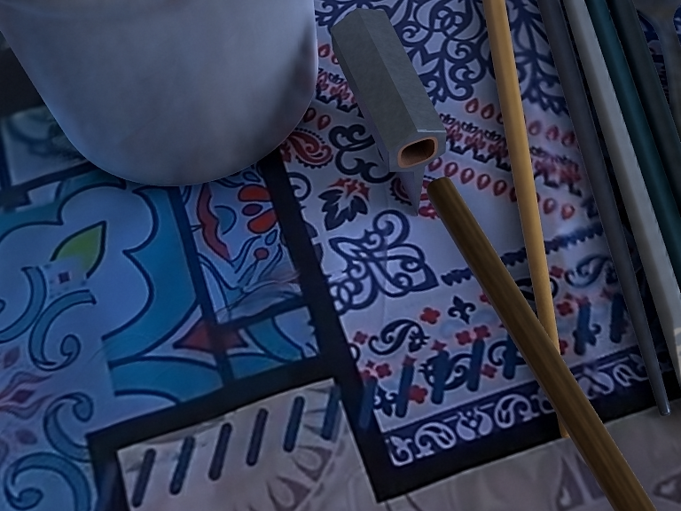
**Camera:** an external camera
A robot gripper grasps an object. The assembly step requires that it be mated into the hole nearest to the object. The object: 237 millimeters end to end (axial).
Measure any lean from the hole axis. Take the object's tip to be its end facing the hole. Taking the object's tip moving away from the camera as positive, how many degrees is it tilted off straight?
10°

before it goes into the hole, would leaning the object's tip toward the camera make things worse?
no

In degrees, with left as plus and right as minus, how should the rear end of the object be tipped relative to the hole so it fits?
+4°

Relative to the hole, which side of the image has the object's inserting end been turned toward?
Left

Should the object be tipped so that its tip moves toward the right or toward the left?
Its tip should move toward the right.

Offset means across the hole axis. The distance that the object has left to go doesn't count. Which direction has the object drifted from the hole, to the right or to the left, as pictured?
It has drifted to the right.

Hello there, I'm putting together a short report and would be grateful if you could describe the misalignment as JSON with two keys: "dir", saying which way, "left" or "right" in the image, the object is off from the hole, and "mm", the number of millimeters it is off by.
{"dir": "right", "mm": 1}

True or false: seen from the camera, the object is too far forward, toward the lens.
False

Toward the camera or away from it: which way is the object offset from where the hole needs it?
Away

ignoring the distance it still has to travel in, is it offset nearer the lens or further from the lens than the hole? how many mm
further from the lens, 4 mm
